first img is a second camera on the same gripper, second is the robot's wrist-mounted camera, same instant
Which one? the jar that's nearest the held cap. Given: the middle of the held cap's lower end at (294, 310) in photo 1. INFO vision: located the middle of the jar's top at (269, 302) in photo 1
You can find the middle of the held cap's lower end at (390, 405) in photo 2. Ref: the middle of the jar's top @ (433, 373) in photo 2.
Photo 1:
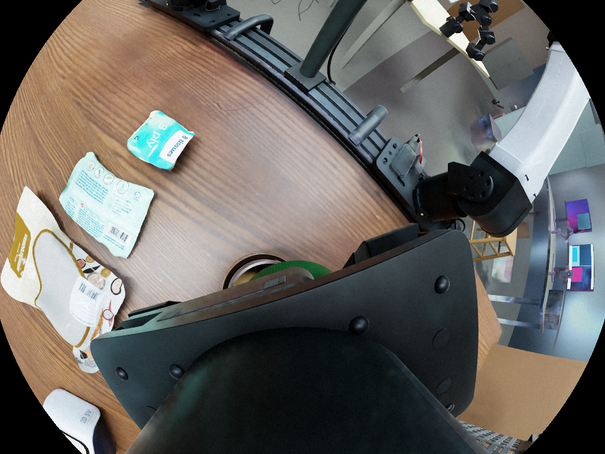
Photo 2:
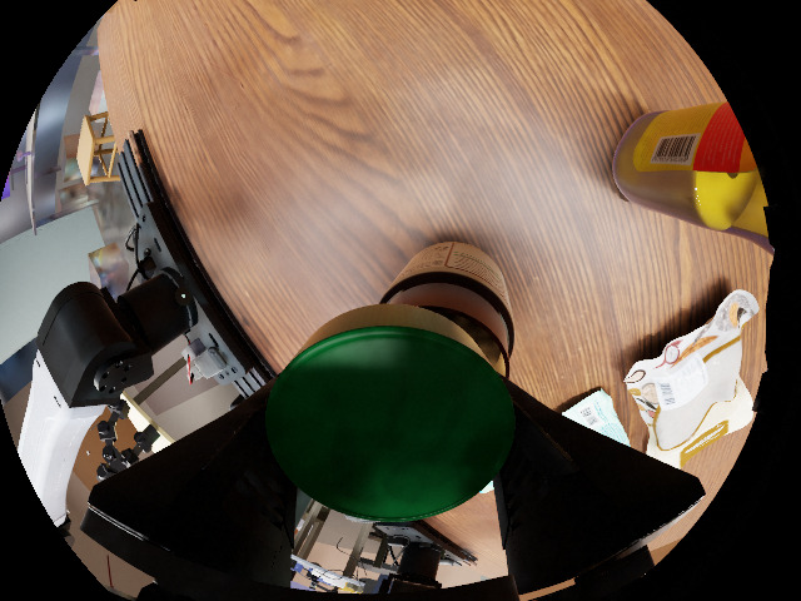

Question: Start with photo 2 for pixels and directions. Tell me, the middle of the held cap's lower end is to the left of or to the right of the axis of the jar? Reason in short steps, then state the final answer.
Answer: Leading end at (390, 405), jar at (433, 373)
Gap along the axis ≈ 23.2 mm
Pushed straight on, it lands at (407, 363)
Its miss has a component of 27.6 px to the left
Scale that way ≈ 2.57 px/mm
Offset = 27.6 / 2.57 = 10.7 mm
=> left

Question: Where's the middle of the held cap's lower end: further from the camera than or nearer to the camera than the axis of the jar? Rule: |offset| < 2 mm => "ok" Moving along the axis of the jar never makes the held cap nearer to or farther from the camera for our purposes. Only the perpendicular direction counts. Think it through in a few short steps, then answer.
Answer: Photo 2: leading end at (390, 405), jar at (433, 373)
Photo 1: leading end at (294, 310), jar at (269, 302)
Let g be the gap along the axis, d the offset away from photo 2's camera, and s the offset to the right in photo 2
s ≈ -10.7 mm
In photo 2 it looks 13.6 mm out along the axis: 0.66 g + 0.75 d + 0.06 s = 13.6
In photo 1 it looks 13.1 mm out along the axis: 0.31 g - 0.84 d - 0.45 s = 13.1
Solving: g = 23.1 mm, d = -1.3 mm
=> ok

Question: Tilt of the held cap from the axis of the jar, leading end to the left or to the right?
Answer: left

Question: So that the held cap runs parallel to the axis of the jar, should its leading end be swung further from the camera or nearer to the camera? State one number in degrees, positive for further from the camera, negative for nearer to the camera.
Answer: -19
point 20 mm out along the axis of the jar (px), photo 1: (275, 310)
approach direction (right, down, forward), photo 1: [-0.33, 0.09, 0.94]
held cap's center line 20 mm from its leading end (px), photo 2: (389, 443)
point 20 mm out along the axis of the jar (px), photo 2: (423, 411)
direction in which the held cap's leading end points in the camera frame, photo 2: [-0.02, -0.18, 0.98]
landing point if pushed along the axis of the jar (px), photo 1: (284, 301)
